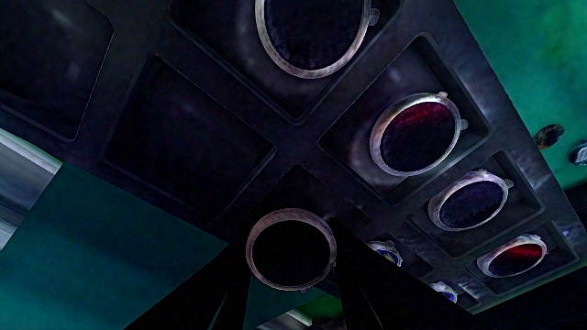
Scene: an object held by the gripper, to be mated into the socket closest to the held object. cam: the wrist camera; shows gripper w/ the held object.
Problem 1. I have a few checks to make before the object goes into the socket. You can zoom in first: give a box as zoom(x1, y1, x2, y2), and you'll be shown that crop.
zoom(140, 40, 430, 330)
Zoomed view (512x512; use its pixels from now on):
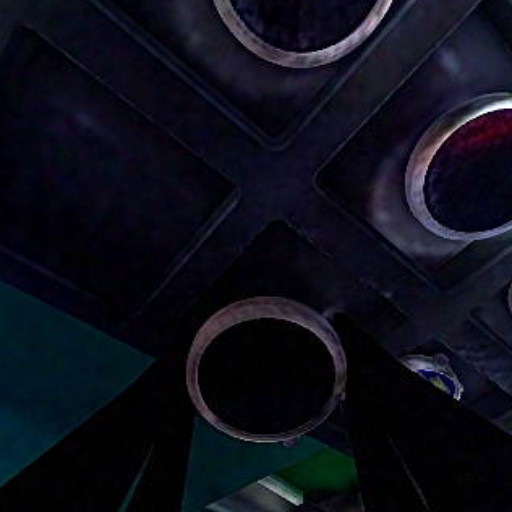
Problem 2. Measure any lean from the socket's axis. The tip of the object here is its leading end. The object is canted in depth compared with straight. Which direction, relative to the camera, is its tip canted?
Away from the camera
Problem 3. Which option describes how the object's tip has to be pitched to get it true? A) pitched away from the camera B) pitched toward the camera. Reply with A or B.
B
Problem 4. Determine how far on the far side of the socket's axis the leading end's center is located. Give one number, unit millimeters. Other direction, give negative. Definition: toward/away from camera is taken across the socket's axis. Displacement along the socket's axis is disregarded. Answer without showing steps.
-4.8
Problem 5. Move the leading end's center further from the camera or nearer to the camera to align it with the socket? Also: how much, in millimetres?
further, 4.8 mm
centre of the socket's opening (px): (288, 328)
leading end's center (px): (266, 361)
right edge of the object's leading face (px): (340, 356)
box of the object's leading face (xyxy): [192, 293, 340, 421]
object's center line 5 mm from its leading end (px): (266, 372)
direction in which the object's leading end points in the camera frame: [-0.02, -0.25, 0.97]
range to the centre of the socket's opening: 12.3 cm
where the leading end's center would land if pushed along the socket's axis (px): (265, 319)
